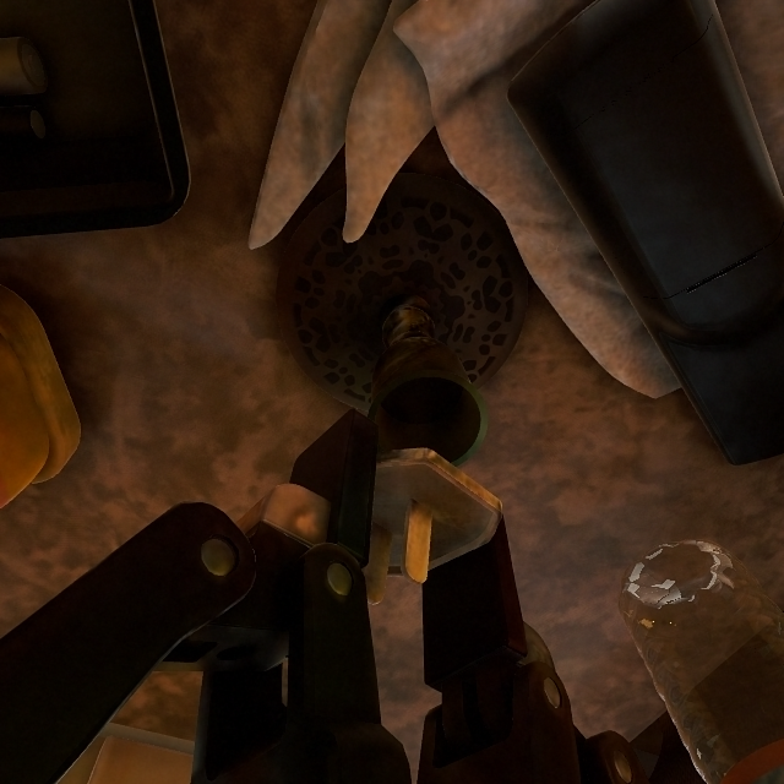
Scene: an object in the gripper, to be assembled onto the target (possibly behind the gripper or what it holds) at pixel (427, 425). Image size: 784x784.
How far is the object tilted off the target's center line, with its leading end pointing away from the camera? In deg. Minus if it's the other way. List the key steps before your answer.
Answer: Leading end at [400, 512]
10 mm back along its center line: [395, 551]
If it were straight, that would be at [403, 544]
The difference has a component of 7.5 px farther from the camera
At about 3.66 px/mm, that's 7.5 / 3.66 = 2.0 mm
Its rear end leans asin(2.0 / 10) = 12° that way, so its leading end points closer to the camera
=> -12
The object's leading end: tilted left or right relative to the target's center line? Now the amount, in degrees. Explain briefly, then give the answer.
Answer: Leading end at [400, 512]
10 mm back along its center line: [395, 551]
If it were straight, that would be at [403, 544]
The difference has a component of 9.5 px left
At about 4.86 px/mm, that's 9.5 / 4.86 = 2.0 mm
Its rear end leans asin(2.0 / 10) = 12° that way, so its leading end points right
=> 12° right
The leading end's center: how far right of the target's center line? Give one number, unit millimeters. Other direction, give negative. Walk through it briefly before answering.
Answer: Leading end at [400, 512], target at [427, 425]
Gap along the axis ≈ 18.8 mm
Pushed straight on, it lands at [395, 462]
Its miss has a component of 37.2 px left
Scale that way ≈ 4.07 px/mm
Offset = 37.2 / 4.07 = 9.1 mm
=> -9.1
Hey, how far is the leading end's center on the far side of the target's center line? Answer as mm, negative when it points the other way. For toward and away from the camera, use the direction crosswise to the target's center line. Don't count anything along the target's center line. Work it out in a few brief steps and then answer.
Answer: Leading end at [400, 512], target at [427, 425]
Gap along the axis ≈ 18.8 mm
Pushed straight on, it lands at [395, 462]
Its miss has a component of 32.7 px farther from the camera
Scale that way ≈ 3.41 px/mm
Offset = 32.7 / 3.41 = 9.6 mm
=> 9.6
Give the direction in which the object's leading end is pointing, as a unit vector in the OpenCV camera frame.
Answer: [0.11, -0.66, 0.75]
